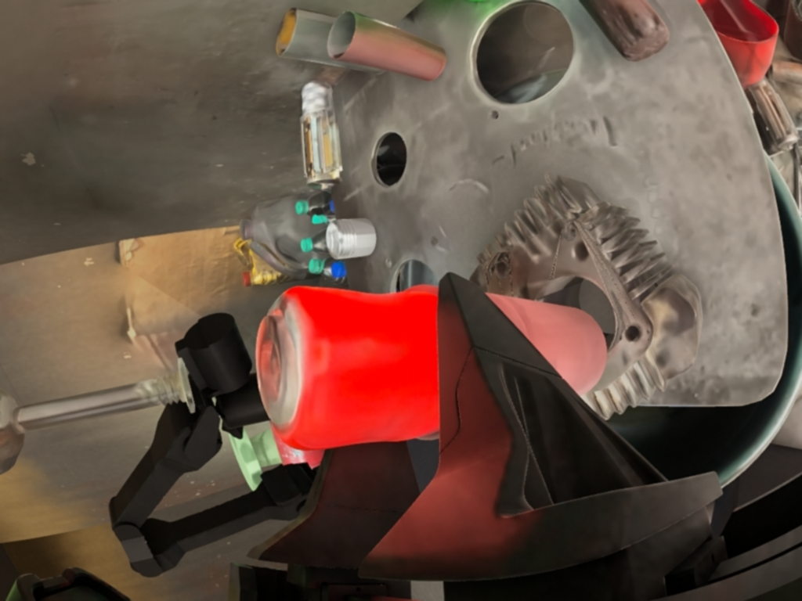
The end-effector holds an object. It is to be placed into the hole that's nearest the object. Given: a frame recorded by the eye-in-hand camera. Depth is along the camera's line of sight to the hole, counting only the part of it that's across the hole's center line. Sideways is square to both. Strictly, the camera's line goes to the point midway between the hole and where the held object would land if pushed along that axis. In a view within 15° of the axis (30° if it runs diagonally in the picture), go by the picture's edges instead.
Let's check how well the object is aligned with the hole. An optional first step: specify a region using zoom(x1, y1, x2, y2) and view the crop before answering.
zoom(260, 131, 730, 601)
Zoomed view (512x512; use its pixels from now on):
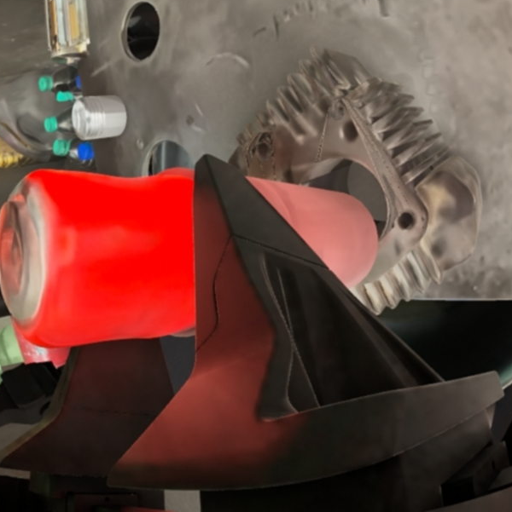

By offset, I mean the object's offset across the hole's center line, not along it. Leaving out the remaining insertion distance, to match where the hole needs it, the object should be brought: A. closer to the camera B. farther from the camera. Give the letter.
A

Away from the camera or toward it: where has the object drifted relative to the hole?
Away from it

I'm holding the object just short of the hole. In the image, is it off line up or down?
down

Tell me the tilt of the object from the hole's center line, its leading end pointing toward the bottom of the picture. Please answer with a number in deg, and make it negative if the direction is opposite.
13

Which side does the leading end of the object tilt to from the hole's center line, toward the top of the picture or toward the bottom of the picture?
down
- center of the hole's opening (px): (338, 209)
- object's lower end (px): (331, 242)
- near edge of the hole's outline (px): (377, 181)
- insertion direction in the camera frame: [0.76, -0.17, 0.62]
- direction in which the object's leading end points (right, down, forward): [0.80, 0.08, 0.60]
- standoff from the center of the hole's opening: 8.0 mm
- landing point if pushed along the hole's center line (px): (338, 237)
